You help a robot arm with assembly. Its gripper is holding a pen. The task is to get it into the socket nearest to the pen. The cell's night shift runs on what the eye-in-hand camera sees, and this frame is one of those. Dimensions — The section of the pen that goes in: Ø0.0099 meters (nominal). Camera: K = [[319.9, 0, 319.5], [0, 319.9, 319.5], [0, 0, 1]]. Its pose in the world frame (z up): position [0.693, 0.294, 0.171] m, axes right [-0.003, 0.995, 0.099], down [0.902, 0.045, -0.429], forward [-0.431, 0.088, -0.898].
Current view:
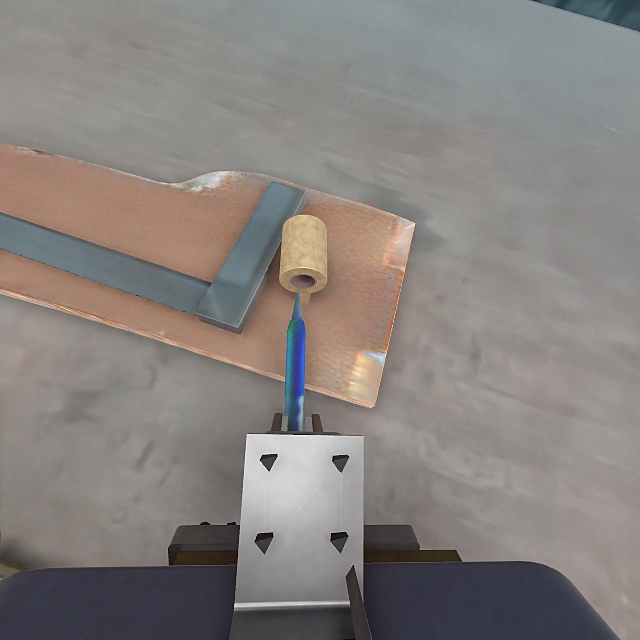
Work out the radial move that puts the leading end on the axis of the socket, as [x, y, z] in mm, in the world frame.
[0.0, 3.4, -3.1]

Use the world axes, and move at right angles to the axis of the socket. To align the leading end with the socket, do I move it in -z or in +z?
-z

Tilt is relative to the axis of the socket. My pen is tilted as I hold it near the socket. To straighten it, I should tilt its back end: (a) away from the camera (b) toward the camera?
b

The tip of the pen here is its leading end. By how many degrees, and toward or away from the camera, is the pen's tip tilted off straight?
12 degrees, toward the camera.

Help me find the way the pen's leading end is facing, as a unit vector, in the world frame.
[-0.98, -0.01, 0.21]

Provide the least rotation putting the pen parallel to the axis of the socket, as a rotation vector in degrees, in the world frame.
[0, -12, -1]

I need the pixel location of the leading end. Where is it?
(297, 292)

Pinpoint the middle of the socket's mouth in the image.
(303, 281)

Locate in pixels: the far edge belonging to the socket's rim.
(303, 287)

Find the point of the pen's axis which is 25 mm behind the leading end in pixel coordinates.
(296, 331)

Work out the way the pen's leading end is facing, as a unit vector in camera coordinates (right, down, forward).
[0.01, -0.97, 0.23]

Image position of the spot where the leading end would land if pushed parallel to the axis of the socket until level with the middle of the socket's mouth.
(298, 278)

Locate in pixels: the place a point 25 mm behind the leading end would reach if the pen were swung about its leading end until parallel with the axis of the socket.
(296, 328)
